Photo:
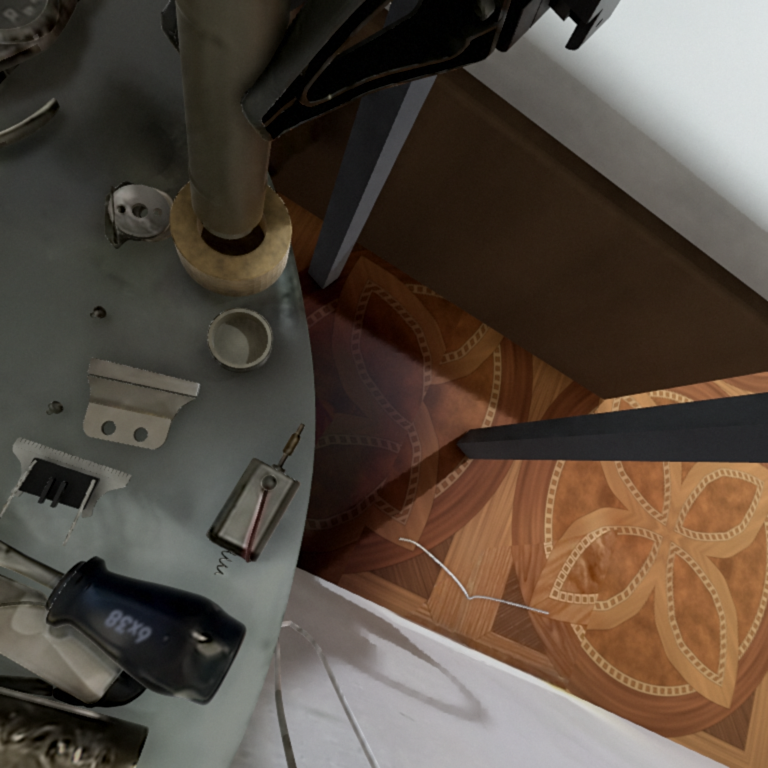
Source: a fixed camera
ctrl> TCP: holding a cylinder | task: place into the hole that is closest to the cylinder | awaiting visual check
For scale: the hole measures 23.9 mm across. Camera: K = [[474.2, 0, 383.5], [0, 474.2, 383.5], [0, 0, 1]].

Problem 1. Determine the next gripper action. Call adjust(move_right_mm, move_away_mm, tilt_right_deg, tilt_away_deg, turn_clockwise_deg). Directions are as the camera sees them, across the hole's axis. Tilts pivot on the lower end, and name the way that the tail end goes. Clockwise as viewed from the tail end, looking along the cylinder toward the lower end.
adjust(1.3, -1.8, -4, -8, 0)
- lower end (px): (227, 215)
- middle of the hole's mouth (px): (232, 224)
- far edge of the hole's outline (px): (229, 192)
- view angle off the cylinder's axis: 35°
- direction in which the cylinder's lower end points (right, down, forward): [-0.31, 0.28, 0.91]
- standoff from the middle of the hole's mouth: 2.3 mm
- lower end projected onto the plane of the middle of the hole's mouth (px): (228, 219)
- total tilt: 9°
